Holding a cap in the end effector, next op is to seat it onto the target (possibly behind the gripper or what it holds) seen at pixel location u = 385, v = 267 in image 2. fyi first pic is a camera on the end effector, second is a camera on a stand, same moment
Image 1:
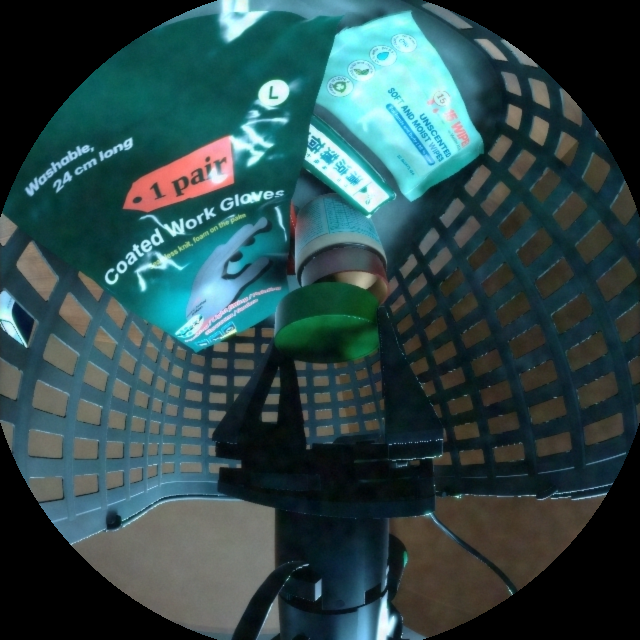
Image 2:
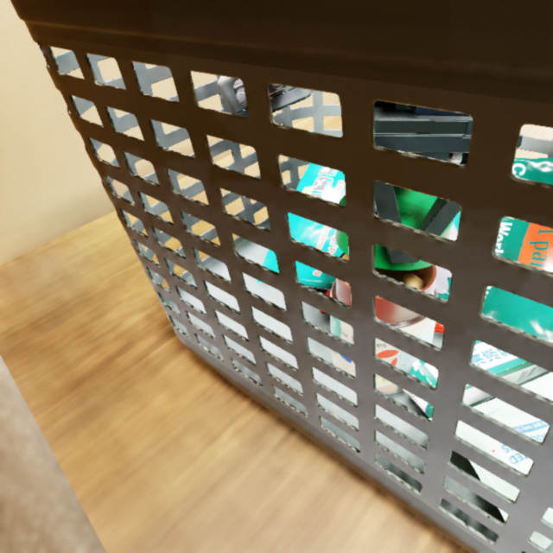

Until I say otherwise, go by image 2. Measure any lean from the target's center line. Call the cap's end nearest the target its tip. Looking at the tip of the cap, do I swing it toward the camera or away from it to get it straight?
Away
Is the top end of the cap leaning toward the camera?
No
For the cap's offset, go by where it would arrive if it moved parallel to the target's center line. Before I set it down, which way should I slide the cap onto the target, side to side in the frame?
Left
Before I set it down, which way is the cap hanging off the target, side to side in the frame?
Right
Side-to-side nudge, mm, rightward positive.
-2 mm
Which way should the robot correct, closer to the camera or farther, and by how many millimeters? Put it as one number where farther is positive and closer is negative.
-14 mm
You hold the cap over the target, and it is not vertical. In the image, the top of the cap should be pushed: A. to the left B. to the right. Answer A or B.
A
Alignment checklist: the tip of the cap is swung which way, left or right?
left
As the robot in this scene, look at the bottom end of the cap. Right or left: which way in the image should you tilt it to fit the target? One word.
right
